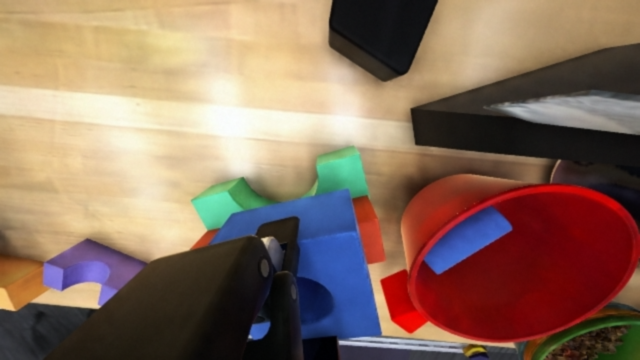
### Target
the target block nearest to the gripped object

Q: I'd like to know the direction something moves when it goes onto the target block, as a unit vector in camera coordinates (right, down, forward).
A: [0.03, -0.35, 0.94]

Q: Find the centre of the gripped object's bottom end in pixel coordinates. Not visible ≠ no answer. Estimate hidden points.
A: (305, 246)

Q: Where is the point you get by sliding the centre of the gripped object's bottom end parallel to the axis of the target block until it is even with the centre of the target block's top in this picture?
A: (306, 242)

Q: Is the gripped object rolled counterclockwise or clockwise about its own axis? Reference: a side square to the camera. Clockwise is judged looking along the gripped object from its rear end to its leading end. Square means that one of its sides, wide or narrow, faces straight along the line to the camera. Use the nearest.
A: Counterclockwise

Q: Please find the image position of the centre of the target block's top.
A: (280, 261)

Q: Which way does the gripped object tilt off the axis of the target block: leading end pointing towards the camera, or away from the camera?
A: Towards

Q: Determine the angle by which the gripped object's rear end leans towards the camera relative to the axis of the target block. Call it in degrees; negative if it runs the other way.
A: -5

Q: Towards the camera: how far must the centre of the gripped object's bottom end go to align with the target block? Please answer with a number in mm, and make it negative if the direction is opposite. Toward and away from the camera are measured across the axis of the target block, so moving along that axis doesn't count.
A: -21.5

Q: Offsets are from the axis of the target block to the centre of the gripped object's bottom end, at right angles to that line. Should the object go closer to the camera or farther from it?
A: Farther

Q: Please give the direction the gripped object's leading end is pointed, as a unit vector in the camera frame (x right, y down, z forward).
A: [0.05, -0.43, 0.90]

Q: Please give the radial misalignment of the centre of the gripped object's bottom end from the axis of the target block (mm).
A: 26.1 mm
